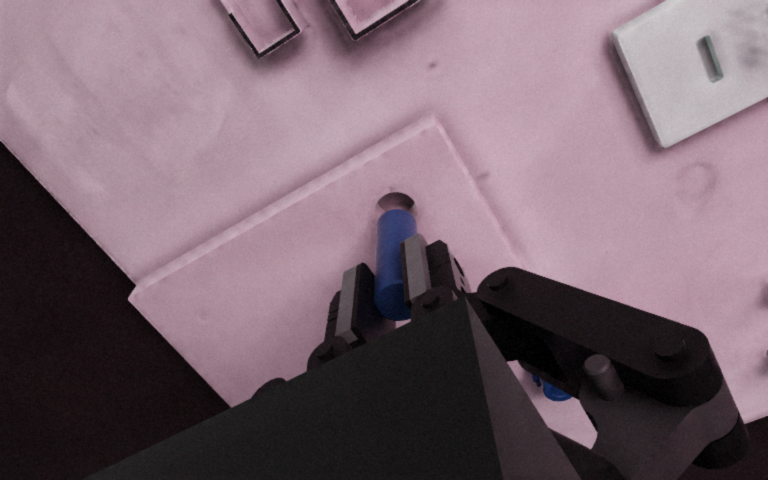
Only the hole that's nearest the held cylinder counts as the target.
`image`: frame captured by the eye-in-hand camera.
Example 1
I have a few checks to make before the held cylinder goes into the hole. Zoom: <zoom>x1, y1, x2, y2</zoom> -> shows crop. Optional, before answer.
<zoom>310, 180, 460, 330</zoom>
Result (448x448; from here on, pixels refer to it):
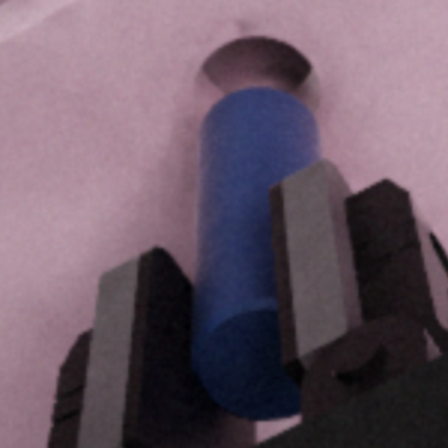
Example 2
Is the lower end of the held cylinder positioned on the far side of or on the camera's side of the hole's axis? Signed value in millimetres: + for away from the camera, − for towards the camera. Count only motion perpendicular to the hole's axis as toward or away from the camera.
1.8
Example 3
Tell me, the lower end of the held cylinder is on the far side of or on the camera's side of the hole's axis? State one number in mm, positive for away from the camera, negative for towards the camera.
1.8
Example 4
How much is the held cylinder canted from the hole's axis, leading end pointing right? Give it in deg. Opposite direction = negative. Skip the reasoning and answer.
-1
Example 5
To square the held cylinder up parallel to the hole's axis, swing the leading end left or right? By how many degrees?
right, 1°
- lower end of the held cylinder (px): (258, 139)
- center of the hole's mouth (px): (256, 95)
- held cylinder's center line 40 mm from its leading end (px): (264, 317)
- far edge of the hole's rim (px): (255, 150)
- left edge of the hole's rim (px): (193, 94)
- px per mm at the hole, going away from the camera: 7.0
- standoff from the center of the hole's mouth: 8.8 mm
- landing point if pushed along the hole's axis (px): (259, 107)
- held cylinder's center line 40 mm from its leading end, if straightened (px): (256, 312)
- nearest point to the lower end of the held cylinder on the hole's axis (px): (256, 126)
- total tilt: 1°
